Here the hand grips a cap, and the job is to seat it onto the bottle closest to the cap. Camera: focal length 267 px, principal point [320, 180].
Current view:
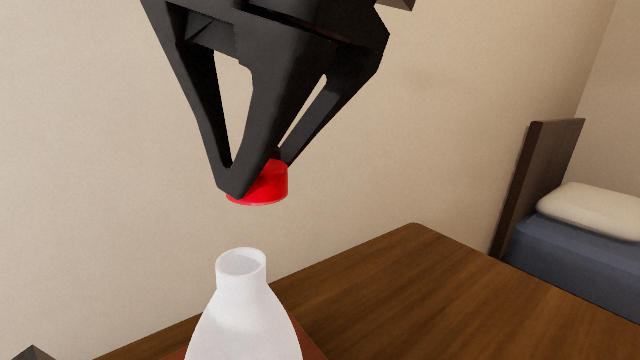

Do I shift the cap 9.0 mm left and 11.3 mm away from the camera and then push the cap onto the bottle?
No. That move goes the wrong way. Shift the cap 9.0 mm left and 11.3 mm towards the camera. Then guide it straight on.
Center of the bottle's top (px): [241, 260]
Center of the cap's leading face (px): [257, 193]
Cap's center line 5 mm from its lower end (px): [257, 184]
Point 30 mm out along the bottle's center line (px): [239, 206]
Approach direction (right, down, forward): [-0.06, 0.94, 0.33]
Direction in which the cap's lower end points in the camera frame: [-0.04, 0.95, 0.32]
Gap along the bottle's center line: 31.7 mm
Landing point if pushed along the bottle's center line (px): [258, 246]
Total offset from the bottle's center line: 14.5 mm
